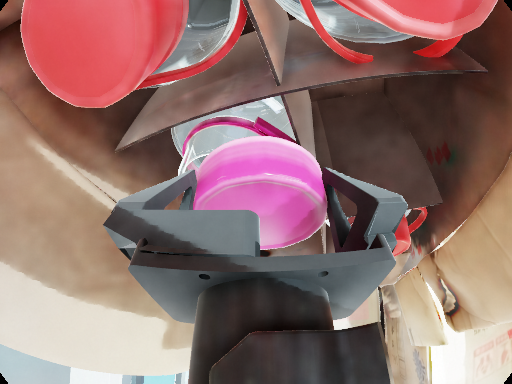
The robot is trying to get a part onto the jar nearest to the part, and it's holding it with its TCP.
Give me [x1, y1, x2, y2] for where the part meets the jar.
[110, 10, 390, 290]
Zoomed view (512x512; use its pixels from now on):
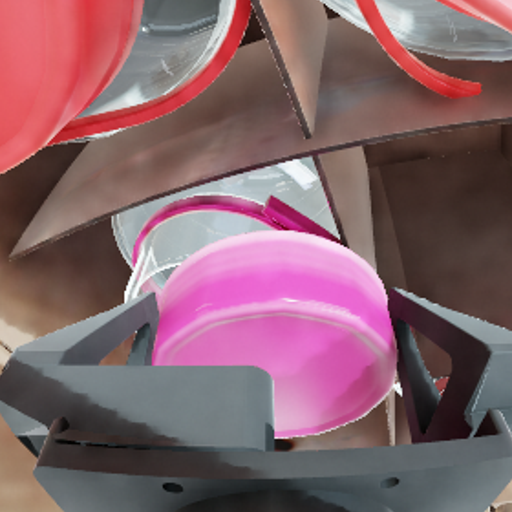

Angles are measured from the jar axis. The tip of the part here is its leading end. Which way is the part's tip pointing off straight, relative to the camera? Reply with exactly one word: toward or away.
away

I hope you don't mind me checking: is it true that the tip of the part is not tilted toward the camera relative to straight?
Yes

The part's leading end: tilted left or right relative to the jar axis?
Left

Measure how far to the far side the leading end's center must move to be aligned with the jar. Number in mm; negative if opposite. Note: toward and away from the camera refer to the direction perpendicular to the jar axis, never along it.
23

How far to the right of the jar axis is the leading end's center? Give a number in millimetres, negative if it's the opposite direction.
31

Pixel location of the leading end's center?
(273, 323)

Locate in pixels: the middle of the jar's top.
(211, 323)

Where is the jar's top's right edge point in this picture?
(301, 336)

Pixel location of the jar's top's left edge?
(124, 311)

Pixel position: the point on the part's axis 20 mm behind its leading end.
(274, 357)

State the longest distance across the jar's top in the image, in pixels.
180

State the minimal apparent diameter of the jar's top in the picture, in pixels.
106

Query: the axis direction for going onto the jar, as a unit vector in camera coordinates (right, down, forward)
[0.07, -0.82, 0.57]

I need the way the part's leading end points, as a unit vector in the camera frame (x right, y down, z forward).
[-0.01, -0.77, 0.64]

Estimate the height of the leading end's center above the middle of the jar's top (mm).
11

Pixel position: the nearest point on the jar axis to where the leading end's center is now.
(208, 341)
